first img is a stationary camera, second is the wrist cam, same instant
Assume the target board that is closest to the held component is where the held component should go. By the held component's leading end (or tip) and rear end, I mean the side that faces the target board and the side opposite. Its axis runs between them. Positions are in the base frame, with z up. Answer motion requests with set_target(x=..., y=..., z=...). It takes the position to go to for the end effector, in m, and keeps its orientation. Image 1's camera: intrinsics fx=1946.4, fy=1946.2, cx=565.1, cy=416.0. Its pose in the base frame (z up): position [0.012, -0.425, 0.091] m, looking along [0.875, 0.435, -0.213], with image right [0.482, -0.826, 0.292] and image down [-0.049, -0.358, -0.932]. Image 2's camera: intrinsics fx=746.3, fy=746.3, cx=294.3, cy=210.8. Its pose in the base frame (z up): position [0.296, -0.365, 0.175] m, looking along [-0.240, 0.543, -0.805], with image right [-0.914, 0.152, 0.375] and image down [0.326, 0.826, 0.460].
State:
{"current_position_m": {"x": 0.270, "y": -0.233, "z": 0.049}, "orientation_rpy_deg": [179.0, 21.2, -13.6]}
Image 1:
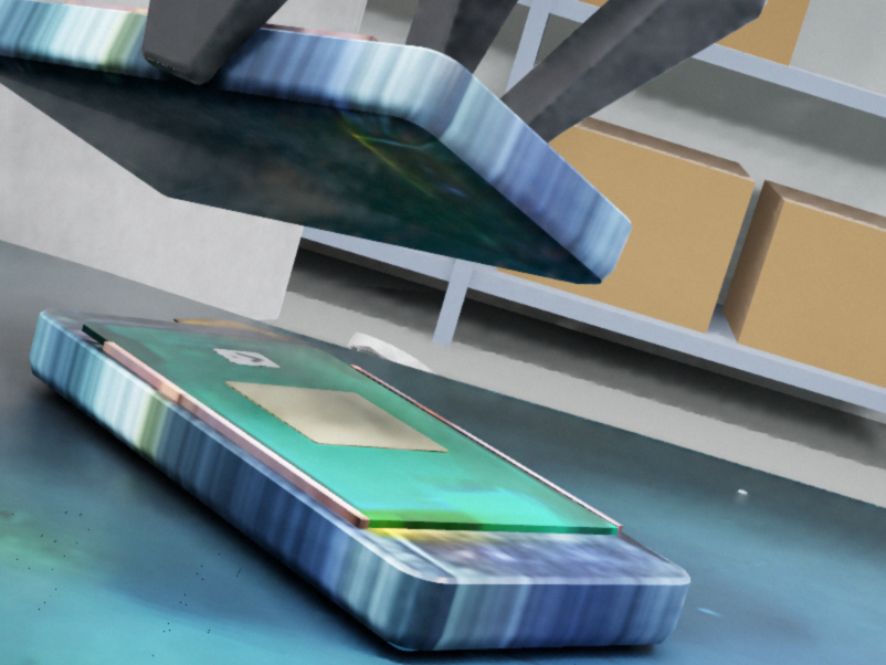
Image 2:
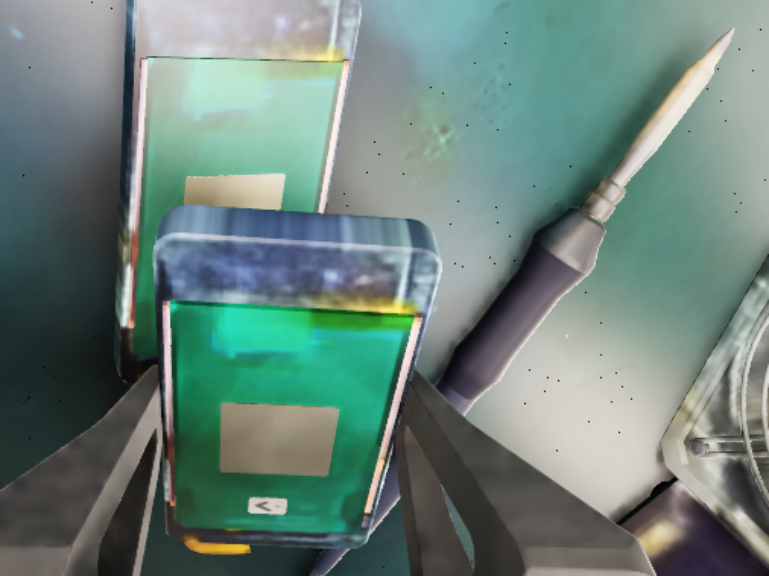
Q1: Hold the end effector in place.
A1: set_target(x=0.270, y=-0.233, z=0.049)
